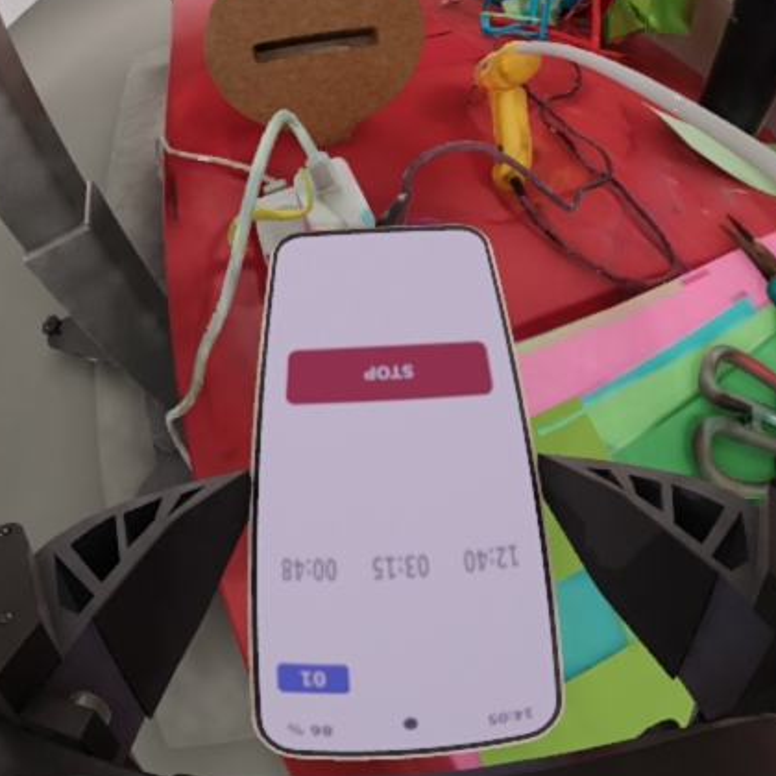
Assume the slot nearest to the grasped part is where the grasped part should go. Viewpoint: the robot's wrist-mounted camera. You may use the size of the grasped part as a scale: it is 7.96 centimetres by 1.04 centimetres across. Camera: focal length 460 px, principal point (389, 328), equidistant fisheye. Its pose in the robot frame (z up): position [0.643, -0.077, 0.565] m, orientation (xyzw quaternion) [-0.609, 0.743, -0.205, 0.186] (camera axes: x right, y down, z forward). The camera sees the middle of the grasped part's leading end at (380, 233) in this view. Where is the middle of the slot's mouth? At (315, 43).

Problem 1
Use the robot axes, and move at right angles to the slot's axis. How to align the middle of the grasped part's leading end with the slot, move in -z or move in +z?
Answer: +z
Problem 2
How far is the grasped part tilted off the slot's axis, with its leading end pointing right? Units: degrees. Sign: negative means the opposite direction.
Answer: 8
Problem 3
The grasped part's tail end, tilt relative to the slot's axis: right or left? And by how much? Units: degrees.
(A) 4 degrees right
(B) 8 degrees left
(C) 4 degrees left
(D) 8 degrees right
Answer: B
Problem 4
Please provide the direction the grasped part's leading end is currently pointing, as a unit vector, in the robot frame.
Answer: [0.99, -0.13, 0.01]
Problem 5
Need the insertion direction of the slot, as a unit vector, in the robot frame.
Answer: [1.00, 0.00, 0.00]
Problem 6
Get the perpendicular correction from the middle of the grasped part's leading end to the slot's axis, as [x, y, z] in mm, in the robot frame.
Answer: [0.0, 10.6, 4.4]
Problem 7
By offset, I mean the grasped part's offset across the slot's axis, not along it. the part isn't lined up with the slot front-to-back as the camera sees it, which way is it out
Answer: back, away from the camera
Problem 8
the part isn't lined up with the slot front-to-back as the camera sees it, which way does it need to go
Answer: forward, toward the camera
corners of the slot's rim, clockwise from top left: (251, 45), (377, 26), (378, 45), (255, 64)
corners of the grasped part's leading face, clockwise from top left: (287, 230), (471, 222), (468, 239), (291, 247)
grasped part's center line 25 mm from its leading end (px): (383, 287)
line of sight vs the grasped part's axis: 46 degrees
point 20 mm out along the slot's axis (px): (317, 54)
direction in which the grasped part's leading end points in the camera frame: [-0.06, -0.85, 0.53]
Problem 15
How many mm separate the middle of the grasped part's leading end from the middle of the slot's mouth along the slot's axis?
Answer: Unclear at this size: about 160 to 193 mm. A closer look would help.
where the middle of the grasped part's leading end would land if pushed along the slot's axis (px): (332, 47)
